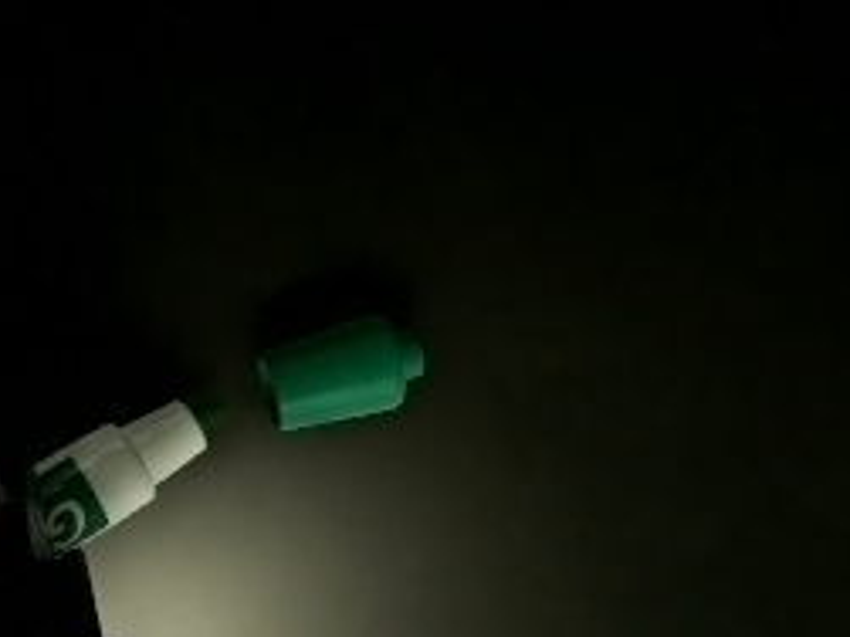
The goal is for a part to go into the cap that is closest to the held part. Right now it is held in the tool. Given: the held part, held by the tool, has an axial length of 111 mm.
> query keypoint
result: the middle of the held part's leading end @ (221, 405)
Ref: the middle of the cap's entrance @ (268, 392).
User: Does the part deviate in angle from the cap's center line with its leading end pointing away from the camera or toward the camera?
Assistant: away
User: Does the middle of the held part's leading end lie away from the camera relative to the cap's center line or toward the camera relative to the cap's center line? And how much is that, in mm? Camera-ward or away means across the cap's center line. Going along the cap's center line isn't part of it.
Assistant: Unclear from this view: probably between 13 mm toward and 5 mm away. A closer look or another angle would help.
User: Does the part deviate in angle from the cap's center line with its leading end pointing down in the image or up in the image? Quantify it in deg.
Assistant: up, 16°
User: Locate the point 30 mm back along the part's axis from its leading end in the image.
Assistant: (92, 484)
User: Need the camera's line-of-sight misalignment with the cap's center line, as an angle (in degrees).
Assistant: 81°
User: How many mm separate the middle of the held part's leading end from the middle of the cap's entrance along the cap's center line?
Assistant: 9 mm
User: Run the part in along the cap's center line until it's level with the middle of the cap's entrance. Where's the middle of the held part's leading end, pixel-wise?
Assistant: (267, 393)
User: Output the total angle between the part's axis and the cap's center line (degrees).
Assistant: 19°
